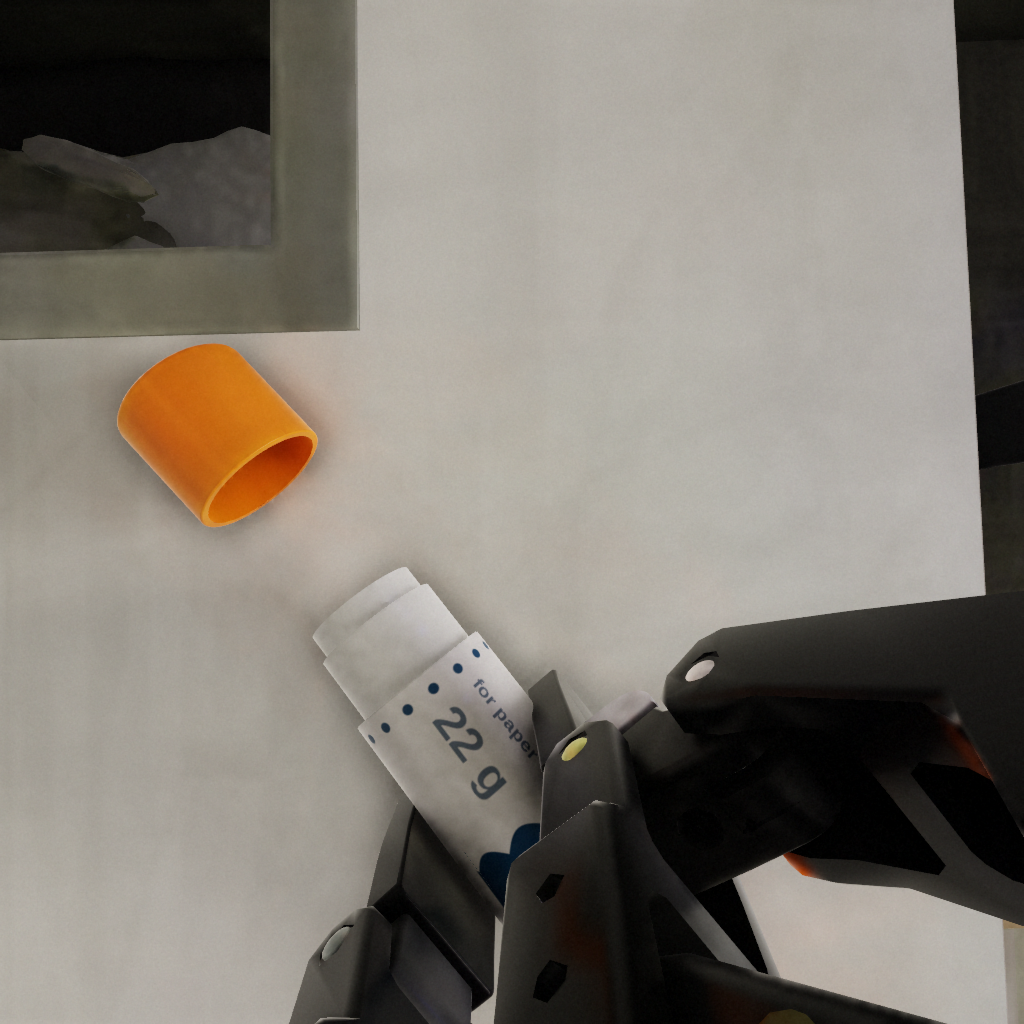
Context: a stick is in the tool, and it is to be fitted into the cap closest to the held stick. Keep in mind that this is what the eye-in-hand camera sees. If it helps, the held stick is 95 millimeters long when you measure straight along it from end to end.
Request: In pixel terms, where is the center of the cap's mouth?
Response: (263, 480)
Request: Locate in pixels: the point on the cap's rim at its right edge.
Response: (312, 440)
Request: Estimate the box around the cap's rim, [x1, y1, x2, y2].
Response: [208, 436, 312, 523]
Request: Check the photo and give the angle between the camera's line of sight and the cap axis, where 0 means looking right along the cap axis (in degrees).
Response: 70.8°
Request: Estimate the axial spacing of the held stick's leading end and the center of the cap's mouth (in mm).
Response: 31.6 mm
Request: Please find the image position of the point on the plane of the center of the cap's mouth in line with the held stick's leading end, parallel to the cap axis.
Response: (249, 482)
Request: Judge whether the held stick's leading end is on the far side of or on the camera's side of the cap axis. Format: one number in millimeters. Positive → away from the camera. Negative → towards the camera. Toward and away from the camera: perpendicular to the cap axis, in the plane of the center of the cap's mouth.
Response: -3.9
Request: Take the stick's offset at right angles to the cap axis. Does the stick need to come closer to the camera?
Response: No.
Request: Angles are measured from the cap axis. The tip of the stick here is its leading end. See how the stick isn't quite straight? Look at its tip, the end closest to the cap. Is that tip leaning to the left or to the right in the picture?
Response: Right
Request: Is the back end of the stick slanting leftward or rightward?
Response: It slants leftward.
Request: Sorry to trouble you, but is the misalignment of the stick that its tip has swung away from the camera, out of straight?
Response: Yes
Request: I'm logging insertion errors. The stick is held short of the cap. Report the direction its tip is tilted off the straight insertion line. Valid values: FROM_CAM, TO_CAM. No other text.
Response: FROM_CAM
